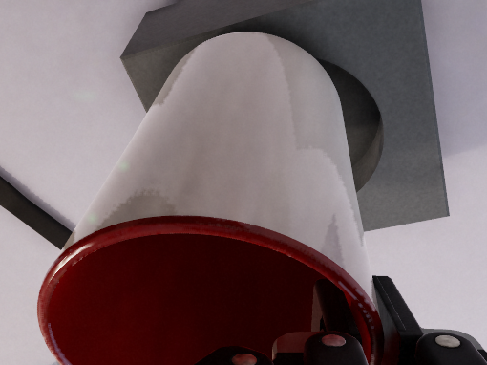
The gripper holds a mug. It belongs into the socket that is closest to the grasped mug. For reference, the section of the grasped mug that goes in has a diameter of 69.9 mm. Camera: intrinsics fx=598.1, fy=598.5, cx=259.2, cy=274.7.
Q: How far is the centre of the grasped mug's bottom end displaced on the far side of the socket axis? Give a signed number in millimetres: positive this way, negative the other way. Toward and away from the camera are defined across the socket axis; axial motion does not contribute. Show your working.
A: Leading end at [252, 116], socket at [292, 143]
Gap along the axis ≈ 3.6 mm
Pushed straight in, it lands at [253, 111]
Its miss has a component of 25.8 px toward the camera
Scale that way ≈ 2.31 px/mm
Offset = 25.8 / 2.31 = 11.2 mm
Answer: -11.2
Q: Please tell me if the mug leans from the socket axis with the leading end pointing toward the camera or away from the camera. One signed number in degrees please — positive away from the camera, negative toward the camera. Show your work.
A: If it were straight, the mug would be seen about 30° from end-on
It's seen about 32° from end-on
Its back end leans 32 - 30 = 2° away from the camera, so its leading end points toward the camera
Answer: -2
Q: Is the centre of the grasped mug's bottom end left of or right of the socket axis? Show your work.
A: Leading end at [252, 116], socket at [292, 143]
Gap along the axis ≈ 3.6 mm
Pushed straight in, it lands at [253, 111]
Its miss has a component of 42.9 px left
Scale that way ≈ 2.59 px/mm
Offset = 42.9 / 2.59 = 16.6 mm
Answer: left
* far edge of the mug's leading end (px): [245, 185]
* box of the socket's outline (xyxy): [203, 55, 383, 214]
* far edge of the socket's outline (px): [280, 213]
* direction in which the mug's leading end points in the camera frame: [0.09, -0.73, 0.68]
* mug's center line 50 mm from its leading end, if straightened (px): [237, 196]
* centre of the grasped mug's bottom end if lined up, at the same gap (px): [291, 148]
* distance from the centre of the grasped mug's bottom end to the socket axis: 20.0 mm
